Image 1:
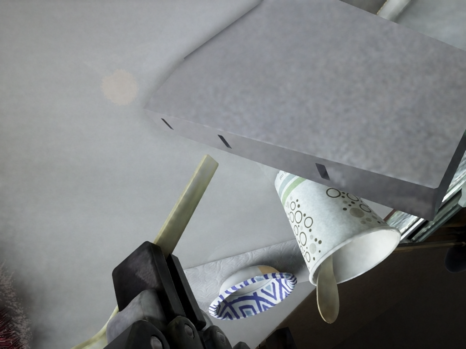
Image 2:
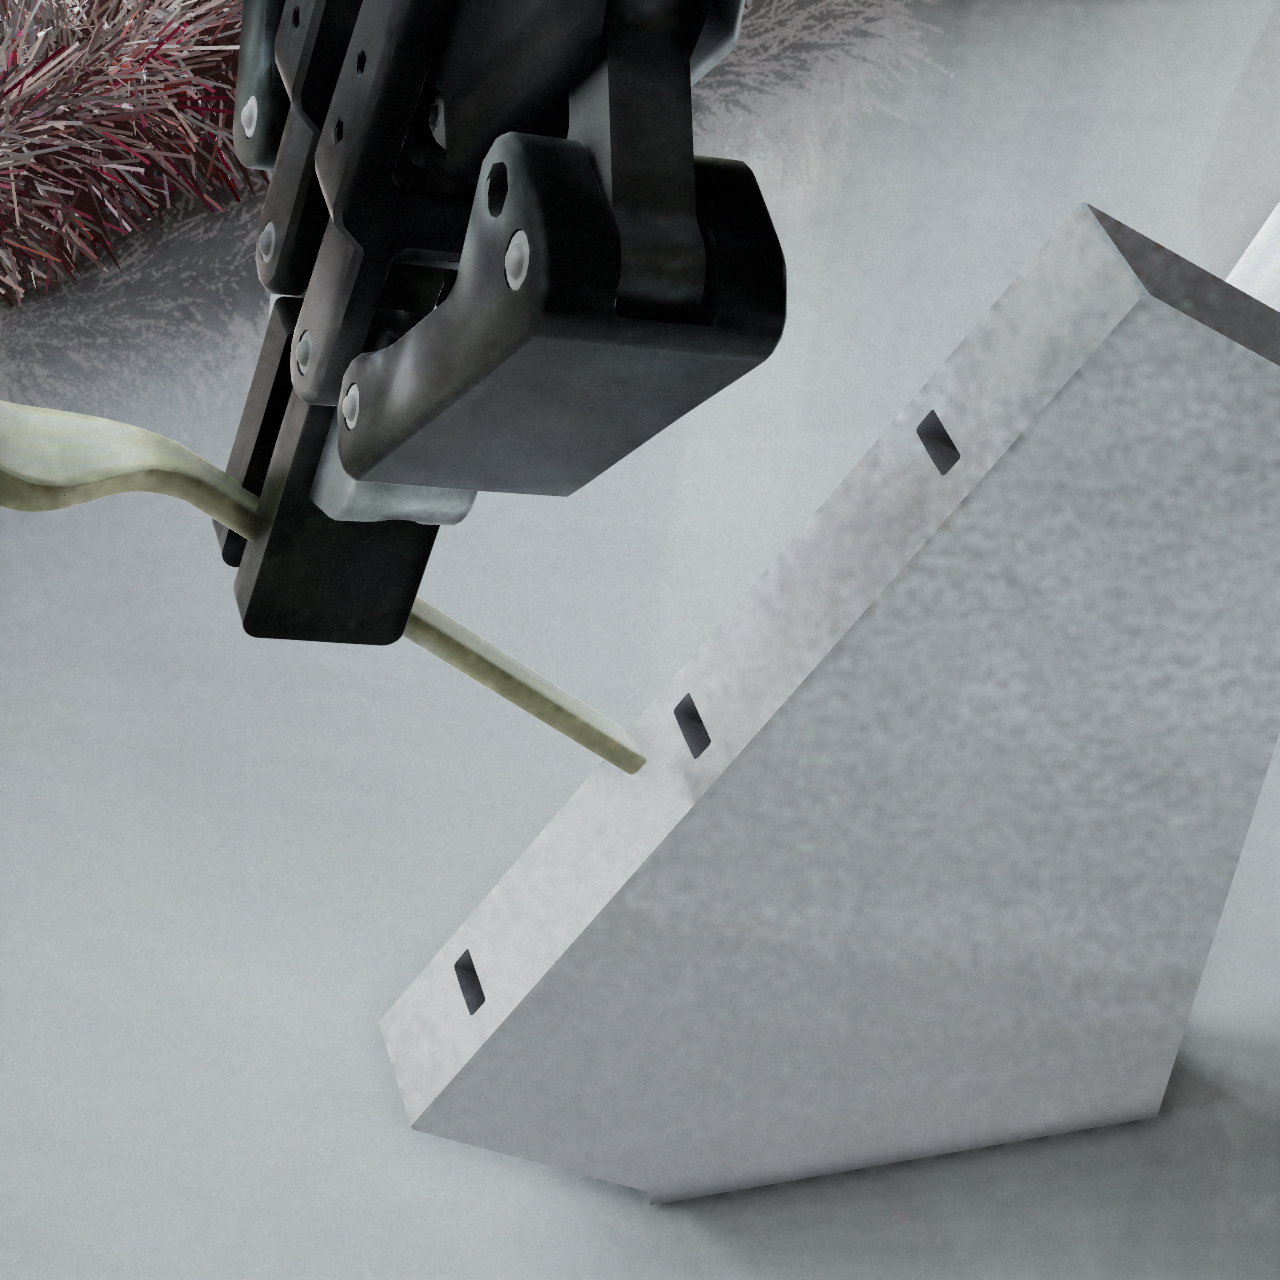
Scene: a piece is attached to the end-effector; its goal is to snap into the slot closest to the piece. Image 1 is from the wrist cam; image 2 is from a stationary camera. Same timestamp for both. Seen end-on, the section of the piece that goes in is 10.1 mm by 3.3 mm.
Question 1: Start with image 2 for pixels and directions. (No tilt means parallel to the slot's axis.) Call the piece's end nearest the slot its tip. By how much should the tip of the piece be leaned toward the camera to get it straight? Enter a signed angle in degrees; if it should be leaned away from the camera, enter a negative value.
5°
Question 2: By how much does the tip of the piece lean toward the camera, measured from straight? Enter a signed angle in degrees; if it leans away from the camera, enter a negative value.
-5°
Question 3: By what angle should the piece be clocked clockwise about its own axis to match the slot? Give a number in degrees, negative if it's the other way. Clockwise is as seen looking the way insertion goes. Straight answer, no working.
11
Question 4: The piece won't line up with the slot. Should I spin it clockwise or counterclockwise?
Spin it 11° clockwise.
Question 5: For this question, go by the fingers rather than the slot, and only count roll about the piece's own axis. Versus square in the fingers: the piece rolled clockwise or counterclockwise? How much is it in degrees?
counterclockwise, 12°
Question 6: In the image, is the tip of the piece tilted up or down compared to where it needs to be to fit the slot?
down
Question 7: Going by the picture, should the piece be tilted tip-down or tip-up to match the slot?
tip-up
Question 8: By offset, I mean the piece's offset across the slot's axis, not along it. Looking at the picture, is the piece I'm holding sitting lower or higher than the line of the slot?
lower
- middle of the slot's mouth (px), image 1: [224, 141]
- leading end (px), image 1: [211, 159]
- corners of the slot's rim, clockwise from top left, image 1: [216, 134], [222, 135], [232, 148], [227, 147]
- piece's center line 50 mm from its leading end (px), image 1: [163, 246]
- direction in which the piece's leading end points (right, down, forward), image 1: [0.43, -0.83, 0.36]
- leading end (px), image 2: [627, 752]
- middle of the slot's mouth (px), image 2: [691, 726]
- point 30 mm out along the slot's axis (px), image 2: [527, 663]
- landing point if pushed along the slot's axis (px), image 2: [680, 771]
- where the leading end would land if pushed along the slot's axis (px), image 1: [222, 144]
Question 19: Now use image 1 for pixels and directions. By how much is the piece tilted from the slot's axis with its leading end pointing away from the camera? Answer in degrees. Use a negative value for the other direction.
8
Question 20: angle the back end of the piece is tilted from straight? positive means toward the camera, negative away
+8°
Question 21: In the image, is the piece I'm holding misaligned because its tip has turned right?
No
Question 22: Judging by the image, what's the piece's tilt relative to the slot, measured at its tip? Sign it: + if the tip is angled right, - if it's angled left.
-7°
